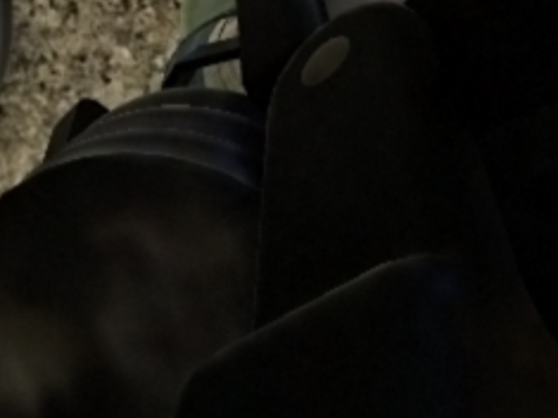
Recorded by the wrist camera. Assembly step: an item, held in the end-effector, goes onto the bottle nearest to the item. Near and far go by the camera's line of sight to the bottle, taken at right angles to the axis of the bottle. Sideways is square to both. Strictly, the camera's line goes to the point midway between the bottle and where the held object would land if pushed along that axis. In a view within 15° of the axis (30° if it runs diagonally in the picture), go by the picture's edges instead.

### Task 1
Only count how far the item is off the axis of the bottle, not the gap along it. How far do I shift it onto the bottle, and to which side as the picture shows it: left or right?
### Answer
3.8 mm to the left

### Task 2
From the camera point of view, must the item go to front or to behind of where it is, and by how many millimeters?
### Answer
To behind, 2.2 mm
